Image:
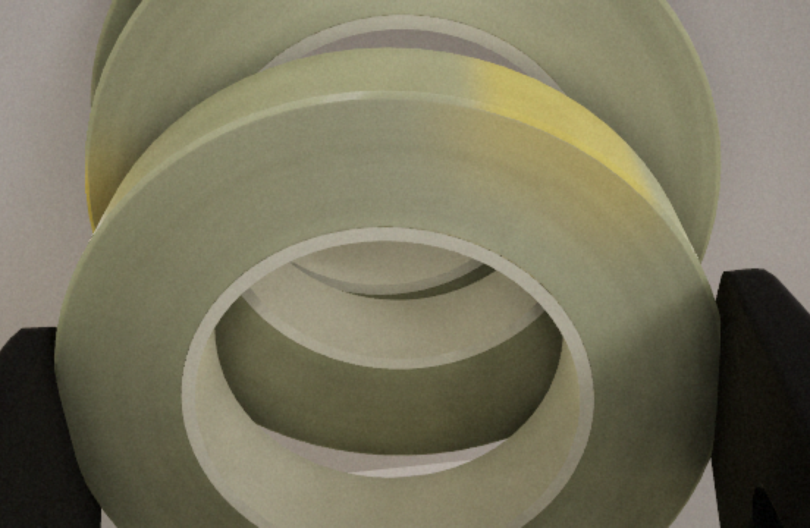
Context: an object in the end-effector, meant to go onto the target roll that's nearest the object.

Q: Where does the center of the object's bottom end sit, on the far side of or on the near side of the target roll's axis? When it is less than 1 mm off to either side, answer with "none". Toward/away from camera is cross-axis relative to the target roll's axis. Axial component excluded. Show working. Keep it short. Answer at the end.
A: Leading end at [387, 340], target roll at [399, 206]
Gap along the axis ≈ 1.7 mm
Pushed straight on, it lands at [387, 329]
Its miss has a component of 122.6 px to the far side
Scale that way ≈ 10.39 px/mm
Offset = 122.6 / 10.39 = 11.8 mm
So: Far side
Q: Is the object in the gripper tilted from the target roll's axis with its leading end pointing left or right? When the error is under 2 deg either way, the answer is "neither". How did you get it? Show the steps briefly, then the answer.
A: Leading end at [387, 340]
10 mm back along its center line: [386, 409]
If it were straight, that would be at [388, 409]
The difference has a component of 1.9 px left
At about 12.87 px/mm, that's 1.9 / 12.87 = 0.1 mm
Its back end leans asin(0.1 / 10) = 1° that way, so its leading end points right
So: neither
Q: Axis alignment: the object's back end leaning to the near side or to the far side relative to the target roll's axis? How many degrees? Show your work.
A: Leading end at [387, 340]
10 mm back along its center line: [386, 409]
If it were straight, that would be at [388, 409]
The difference has a component of 0.1 px to the near side
At about 10.53 px/mm, that's 0.1 / 10.53 = 0.0 mm
Its back end leans asin(0.0 / 10) = 0° that way
So: 0 deg
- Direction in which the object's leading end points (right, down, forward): [0.04, -0.47, 0.88]
